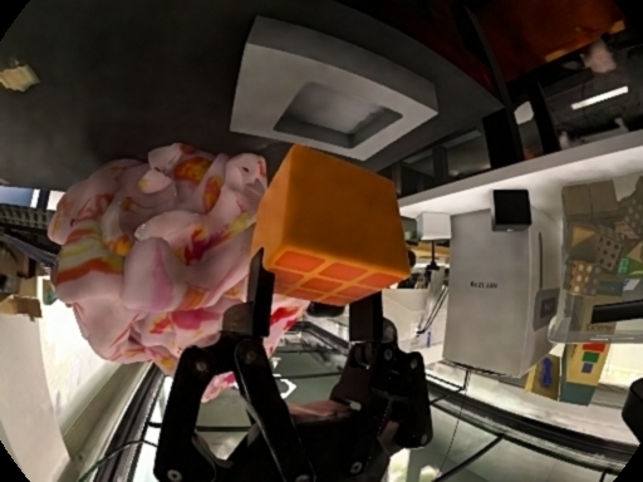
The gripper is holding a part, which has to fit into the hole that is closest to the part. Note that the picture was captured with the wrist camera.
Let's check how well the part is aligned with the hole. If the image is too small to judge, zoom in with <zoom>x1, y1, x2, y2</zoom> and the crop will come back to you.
<zoom>110, 0, 480, 370</zoom>
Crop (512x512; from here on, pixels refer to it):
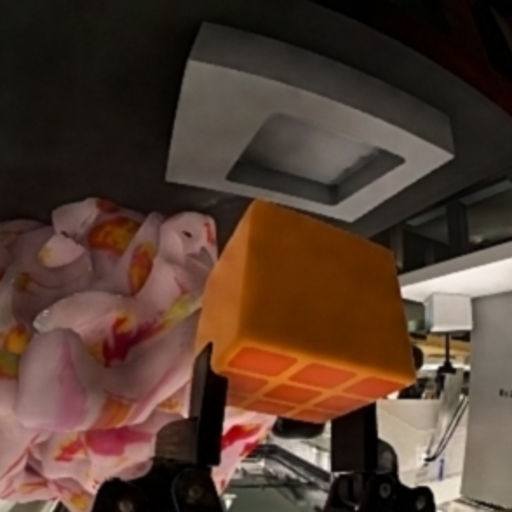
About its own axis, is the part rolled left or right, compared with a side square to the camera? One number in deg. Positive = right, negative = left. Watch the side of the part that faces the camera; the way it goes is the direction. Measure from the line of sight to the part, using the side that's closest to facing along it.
+21
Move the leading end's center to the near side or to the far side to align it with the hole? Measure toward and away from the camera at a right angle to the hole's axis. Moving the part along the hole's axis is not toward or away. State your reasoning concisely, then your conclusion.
Leading end at [293, 263], hole at [309, 167]
Gap along the axis ≈ 43.2 mm
Pushed straight in, it lands at [300, 173]
Its miss has a component of 6.6 px to the far side
Scale that way ≈ 1.2 px/mm
Offset = 6.6 / 1.2 = 5.5 mm
=> Near side
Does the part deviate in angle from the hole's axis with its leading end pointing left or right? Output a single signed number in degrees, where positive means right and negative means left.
0
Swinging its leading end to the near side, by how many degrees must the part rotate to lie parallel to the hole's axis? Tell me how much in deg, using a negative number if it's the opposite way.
+23
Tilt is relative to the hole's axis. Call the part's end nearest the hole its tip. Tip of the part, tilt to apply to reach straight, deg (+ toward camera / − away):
23°
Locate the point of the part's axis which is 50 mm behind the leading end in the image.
[285, 377]
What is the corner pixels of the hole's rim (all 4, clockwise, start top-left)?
[262, 107], [407, 159], [339, 209], [225, 180]
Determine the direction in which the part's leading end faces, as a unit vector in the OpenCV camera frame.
[0.06, -0.86, 0.50]
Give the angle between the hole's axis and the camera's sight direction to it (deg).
57 deg
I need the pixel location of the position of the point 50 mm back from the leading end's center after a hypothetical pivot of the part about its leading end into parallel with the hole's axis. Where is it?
[284, 388]
